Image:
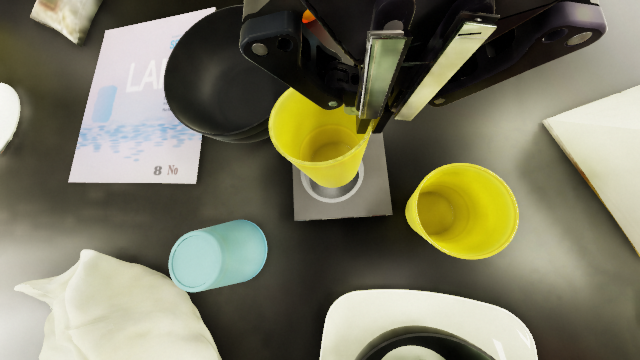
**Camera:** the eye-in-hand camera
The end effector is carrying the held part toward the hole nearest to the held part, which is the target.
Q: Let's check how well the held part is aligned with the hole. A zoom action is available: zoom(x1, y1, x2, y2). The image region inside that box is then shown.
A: zoom(290, 90, 430, 230)
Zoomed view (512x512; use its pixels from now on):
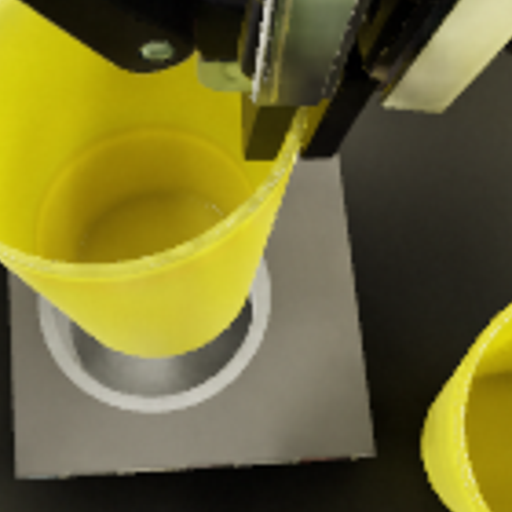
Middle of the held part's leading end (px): (158, 271)
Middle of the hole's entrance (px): (151, 295)
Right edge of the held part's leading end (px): (252, 266)
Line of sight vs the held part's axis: 25.8°
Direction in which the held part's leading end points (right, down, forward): [0.18, 0.35, 0.92]
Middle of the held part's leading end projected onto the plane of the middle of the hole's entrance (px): (162, 282)
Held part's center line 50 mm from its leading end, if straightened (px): (139, 214)
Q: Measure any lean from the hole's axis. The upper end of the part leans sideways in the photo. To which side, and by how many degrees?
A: Left, 2.0°
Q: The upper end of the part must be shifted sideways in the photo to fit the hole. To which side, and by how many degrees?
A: Right, 2.0°
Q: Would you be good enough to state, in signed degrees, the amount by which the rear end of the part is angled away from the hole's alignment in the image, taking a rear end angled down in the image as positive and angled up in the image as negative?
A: -9.6°
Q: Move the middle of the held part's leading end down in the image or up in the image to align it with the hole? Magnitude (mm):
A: Down, 4.0 mm
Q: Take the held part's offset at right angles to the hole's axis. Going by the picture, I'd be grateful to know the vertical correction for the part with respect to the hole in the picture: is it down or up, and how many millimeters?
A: Down, 4.0 mm
